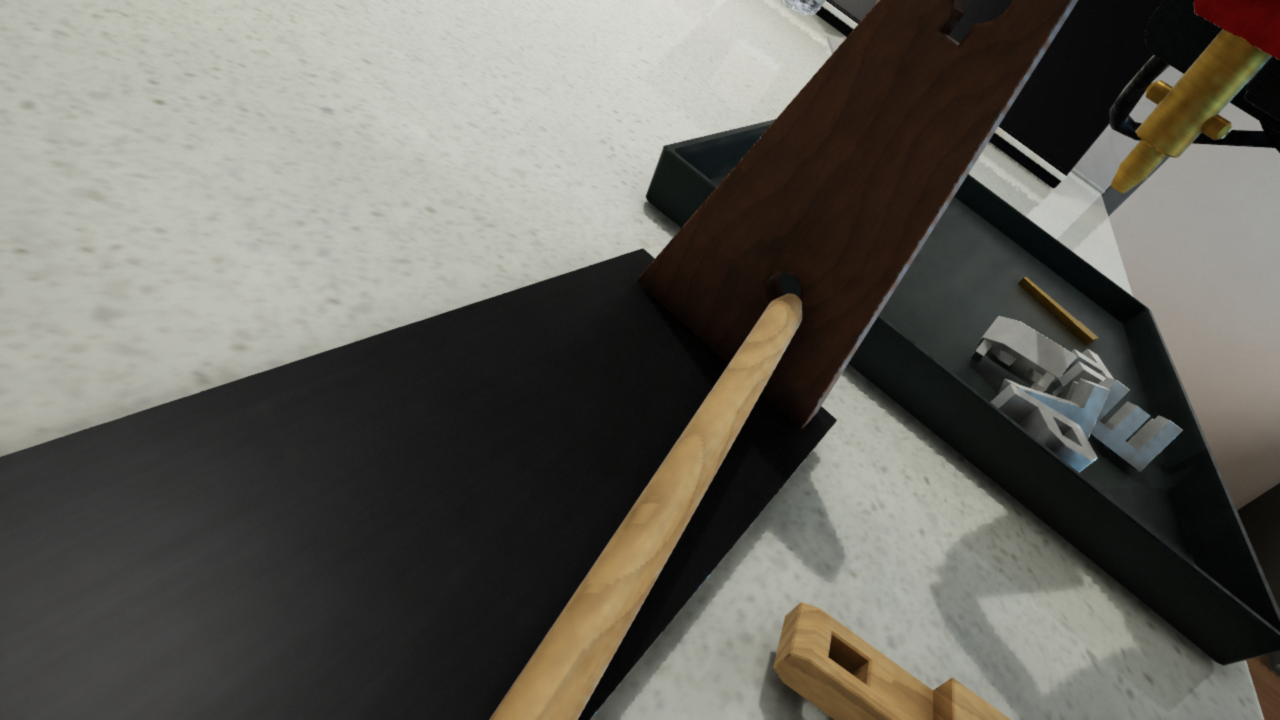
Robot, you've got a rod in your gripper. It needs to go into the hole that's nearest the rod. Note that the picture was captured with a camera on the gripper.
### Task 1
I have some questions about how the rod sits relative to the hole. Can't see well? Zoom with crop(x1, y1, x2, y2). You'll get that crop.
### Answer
crop(730, 240, 850, 360)
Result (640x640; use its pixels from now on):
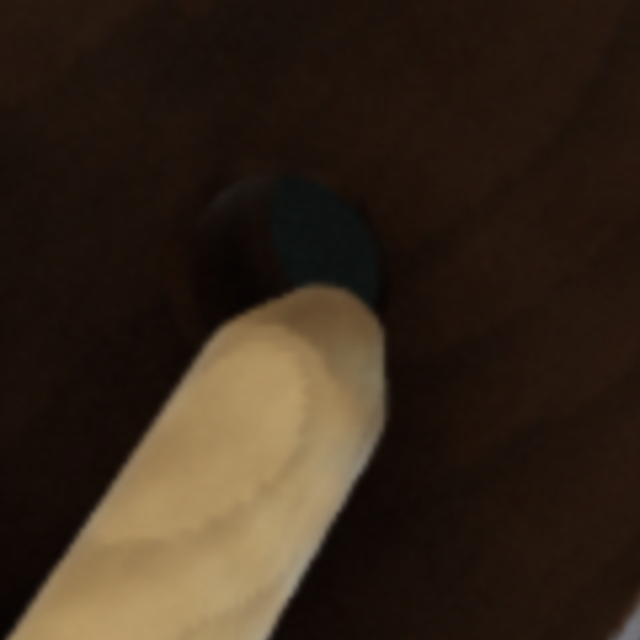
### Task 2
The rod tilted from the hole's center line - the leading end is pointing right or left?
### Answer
left
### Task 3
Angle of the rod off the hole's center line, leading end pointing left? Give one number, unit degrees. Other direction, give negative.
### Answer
6
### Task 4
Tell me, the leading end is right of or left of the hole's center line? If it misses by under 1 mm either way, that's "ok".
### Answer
right
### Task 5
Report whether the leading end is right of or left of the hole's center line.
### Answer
right
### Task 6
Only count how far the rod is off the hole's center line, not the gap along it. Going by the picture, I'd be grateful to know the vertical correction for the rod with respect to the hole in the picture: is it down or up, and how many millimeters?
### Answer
Up, 1.5 mm
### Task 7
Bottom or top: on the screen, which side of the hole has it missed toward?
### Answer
bottom
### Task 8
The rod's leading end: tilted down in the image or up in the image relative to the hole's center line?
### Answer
up
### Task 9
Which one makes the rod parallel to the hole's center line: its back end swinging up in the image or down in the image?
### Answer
up
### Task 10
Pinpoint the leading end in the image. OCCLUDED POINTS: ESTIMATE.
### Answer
(324, 340)
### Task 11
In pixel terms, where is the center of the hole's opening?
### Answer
(277, 275)
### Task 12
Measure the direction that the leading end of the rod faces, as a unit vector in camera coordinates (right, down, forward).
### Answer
[0.40, -0.45, 0.80]
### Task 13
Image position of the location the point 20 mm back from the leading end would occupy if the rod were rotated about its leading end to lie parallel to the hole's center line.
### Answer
(148, 456)
